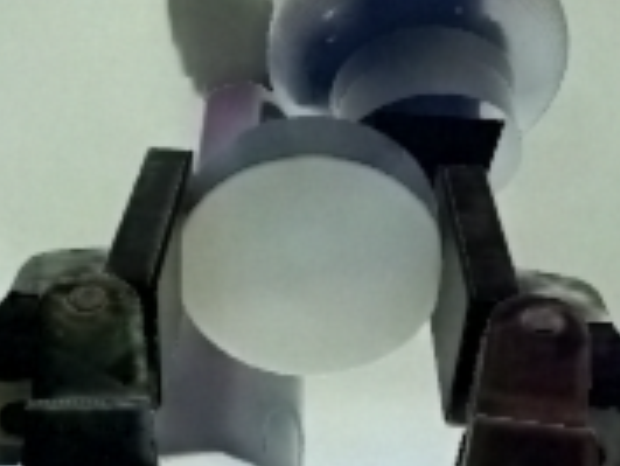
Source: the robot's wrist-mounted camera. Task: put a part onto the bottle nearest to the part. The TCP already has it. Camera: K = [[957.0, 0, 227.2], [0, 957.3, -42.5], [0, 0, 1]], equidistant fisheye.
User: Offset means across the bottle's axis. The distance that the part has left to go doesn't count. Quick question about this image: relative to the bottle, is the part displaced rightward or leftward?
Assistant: It's displaced leftward.

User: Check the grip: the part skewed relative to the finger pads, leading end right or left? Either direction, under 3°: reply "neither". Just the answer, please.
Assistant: neither

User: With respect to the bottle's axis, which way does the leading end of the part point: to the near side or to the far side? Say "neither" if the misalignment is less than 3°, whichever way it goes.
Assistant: far side

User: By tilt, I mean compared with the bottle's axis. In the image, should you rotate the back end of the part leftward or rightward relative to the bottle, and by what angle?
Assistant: Leftward, 2°

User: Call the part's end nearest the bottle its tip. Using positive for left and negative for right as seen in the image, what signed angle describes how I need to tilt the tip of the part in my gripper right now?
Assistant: -2°

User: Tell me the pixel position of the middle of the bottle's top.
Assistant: (430, 160)

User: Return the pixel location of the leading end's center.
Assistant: (310, 230)

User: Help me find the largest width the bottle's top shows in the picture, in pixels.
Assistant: 185

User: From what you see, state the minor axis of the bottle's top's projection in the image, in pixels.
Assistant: 122

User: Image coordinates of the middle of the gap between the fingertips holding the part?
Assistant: (311, 209)

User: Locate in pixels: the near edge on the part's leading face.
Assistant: (300, 115)

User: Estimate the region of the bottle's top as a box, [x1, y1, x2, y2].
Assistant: [336, 93, 521, 218]

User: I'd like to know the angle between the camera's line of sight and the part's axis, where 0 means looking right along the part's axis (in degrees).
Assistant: 32

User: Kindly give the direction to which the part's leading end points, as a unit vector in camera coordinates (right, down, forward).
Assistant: [0.09, -0.26, 0.96]

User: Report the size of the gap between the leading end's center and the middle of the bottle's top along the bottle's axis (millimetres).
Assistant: 15

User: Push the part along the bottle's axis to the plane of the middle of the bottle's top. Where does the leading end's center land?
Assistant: (312, 158)

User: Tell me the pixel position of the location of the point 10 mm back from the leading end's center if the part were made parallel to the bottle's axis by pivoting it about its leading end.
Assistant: (309, 283)
